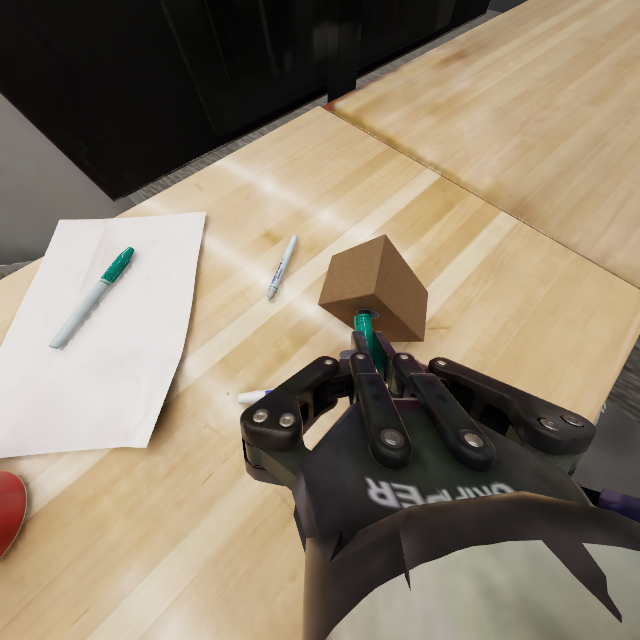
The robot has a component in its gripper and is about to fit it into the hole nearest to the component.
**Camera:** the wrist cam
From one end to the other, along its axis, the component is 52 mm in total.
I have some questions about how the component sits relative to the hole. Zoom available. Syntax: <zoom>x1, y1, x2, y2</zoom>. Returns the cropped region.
<zoom>320, 280, 420, 380</zoom>
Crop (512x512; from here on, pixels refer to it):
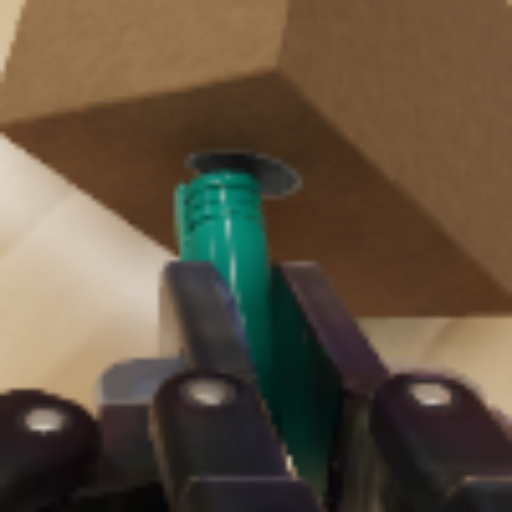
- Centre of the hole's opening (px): (242, 173)
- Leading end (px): (216, 187)
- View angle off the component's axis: 65°
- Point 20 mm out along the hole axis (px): (219, 287)
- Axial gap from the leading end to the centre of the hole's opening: 4.6 mm
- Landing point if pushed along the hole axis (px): (221, 161)
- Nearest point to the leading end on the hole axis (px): (237, 199)

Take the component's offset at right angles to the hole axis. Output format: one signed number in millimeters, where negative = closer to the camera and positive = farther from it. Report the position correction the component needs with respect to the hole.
3.0

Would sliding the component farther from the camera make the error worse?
No

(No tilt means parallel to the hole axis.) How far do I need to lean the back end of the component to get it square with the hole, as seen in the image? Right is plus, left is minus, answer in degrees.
-16°

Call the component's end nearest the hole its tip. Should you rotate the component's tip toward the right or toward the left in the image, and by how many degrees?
Toward the right, 16°
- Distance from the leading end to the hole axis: 4.7 mm
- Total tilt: 16°
